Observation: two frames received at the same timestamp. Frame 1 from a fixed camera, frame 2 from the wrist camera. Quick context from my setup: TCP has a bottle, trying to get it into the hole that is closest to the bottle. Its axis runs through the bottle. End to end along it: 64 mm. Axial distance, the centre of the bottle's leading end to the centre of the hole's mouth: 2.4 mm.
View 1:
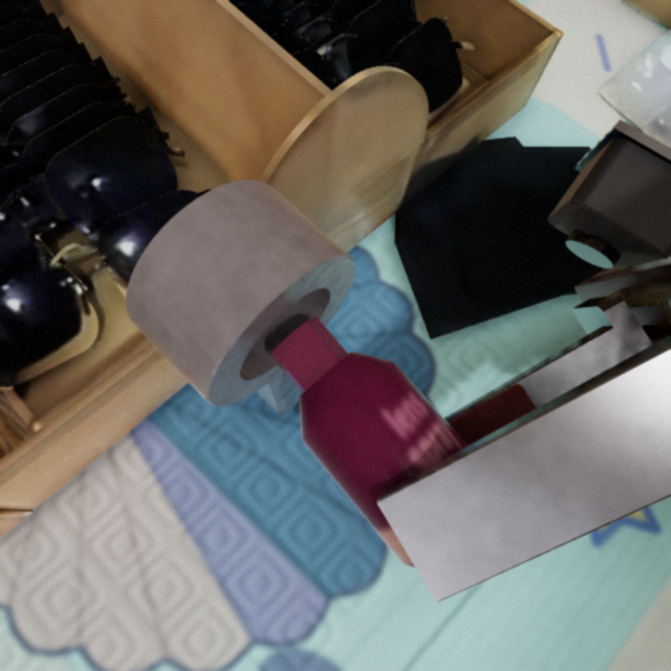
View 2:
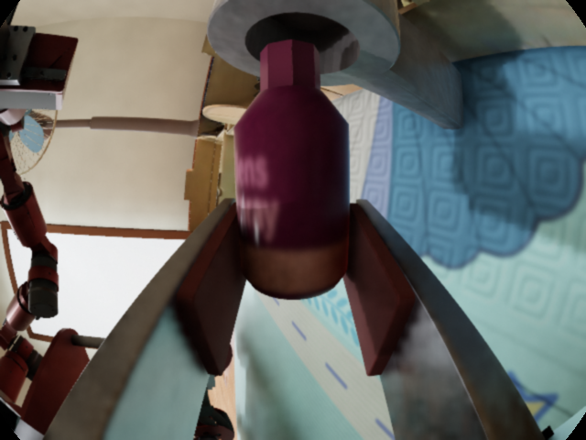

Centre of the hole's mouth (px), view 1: (287, 335)
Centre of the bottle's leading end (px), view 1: (293, 336)
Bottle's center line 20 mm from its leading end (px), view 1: (343, 394)
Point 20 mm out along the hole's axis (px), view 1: (340, 386)
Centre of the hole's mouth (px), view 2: (302, 49)
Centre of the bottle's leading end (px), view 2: (289, 52)
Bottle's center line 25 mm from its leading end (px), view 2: (292, 138)
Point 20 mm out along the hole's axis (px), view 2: (294, 111)
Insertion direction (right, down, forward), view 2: [0.11, -0.99, -0.13]
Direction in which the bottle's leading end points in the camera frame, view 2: [-0.02, -0.97, -0.25]
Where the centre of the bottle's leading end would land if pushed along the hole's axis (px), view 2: (290, 45)
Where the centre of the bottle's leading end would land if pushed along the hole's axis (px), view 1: (286, 330)
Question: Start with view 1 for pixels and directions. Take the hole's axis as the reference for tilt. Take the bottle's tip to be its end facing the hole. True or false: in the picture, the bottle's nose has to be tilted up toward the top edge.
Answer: False
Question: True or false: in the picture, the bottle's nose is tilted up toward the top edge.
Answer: True
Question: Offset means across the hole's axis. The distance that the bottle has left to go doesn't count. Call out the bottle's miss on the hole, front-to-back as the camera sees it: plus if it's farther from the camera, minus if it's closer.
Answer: -3.4 mm
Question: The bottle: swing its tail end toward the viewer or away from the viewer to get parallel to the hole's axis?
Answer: Toward
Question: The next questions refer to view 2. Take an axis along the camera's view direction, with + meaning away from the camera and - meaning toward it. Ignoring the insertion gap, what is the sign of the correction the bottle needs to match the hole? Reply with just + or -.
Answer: +
